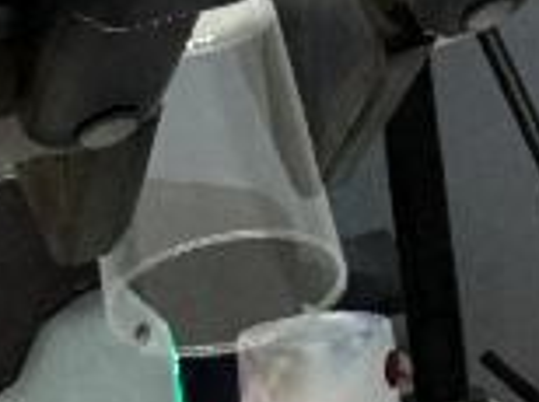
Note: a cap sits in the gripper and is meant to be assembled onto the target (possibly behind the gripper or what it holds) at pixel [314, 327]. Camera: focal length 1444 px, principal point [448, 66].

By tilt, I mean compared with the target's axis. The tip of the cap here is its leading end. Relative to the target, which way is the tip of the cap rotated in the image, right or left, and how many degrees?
Right, 4 degrees

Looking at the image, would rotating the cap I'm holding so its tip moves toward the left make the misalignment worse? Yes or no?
No

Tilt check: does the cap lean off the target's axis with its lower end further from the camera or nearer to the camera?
further

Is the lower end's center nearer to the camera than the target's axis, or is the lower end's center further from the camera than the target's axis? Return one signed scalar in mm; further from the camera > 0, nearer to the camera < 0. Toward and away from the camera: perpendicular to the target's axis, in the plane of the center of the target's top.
3

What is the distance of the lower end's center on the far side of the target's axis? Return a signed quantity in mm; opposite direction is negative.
3
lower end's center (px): [227, 292]
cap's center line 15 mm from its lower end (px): [204, 171]
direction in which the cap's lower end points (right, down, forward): [0.11, 0.93, 0.34]
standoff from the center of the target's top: 5 mm
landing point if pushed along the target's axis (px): [231, 332]
